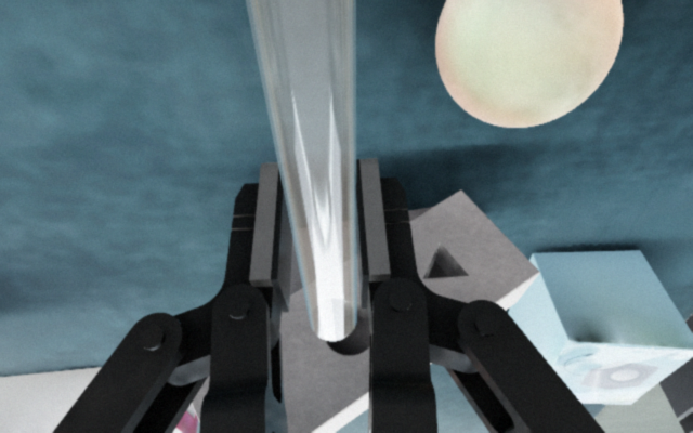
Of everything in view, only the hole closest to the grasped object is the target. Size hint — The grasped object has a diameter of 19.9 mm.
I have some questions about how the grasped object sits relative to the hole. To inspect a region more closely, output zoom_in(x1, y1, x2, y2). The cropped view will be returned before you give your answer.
zoom_in(240, 210, 420, 390)
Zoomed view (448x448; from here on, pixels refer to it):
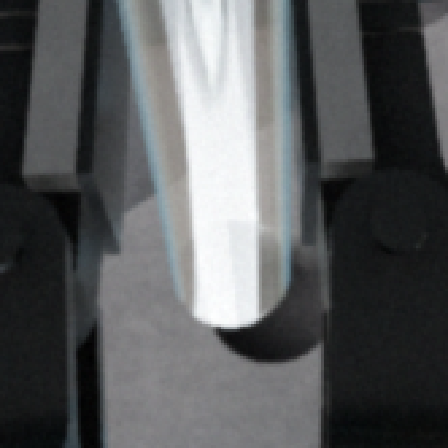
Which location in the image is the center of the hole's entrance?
(272, 292)
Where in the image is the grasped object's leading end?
(231, 271)
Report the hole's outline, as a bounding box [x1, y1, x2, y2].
[203, 226, 341, 362]
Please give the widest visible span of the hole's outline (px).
138
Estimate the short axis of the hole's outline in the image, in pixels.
135
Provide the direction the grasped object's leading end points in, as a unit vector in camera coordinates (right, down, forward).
[0.02, 0.61, 0.79]
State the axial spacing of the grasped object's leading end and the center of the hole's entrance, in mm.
7.8
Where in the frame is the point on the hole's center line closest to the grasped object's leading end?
(269, 279)
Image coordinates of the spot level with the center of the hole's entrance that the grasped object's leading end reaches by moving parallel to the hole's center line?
(235, 284)
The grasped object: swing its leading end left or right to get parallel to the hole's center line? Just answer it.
Right
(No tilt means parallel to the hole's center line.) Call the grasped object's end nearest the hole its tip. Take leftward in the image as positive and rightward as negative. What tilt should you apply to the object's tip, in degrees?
-4°
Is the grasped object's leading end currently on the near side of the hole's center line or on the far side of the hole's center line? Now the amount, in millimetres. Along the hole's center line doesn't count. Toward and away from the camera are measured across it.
3.0 mm to the far side
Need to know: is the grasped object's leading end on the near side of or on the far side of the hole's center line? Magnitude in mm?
3.0 mm to the far side
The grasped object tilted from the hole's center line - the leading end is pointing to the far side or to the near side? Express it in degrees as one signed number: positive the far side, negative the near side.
-7
